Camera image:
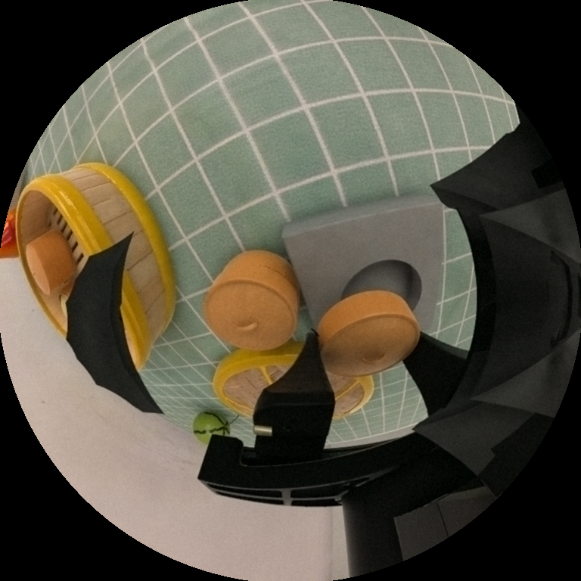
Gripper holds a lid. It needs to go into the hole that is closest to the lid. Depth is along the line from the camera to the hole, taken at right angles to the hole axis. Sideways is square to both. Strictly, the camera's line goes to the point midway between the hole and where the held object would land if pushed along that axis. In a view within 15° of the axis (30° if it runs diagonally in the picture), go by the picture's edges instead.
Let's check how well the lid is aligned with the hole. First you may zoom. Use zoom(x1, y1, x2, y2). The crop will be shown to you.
zoom(260, 220, 480, 440)
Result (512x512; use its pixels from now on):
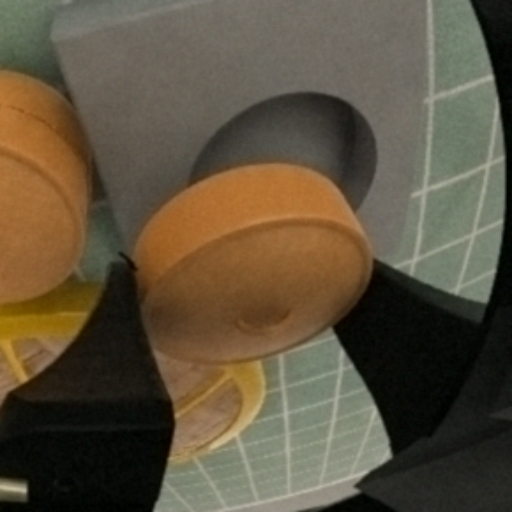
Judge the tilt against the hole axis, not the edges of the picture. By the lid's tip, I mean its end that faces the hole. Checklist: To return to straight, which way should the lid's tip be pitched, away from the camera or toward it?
The tip should be pitched 3° away from the camera.
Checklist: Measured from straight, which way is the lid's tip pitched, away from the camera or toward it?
The tip is pitched 3° toward the camera.
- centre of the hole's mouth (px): (286, 186)
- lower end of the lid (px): (244, 253)
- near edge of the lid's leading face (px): (205, 178)
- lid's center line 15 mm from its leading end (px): (258, 297)
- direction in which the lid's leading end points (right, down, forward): [0.02, -0.61, 0.80]
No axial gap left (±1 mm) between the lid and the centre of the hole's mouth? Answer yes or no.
no
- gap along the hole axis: 19.1 mm
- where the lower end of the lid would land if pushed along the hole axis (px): (229, 208)
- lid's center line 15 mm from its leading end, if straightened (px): (257, 295)
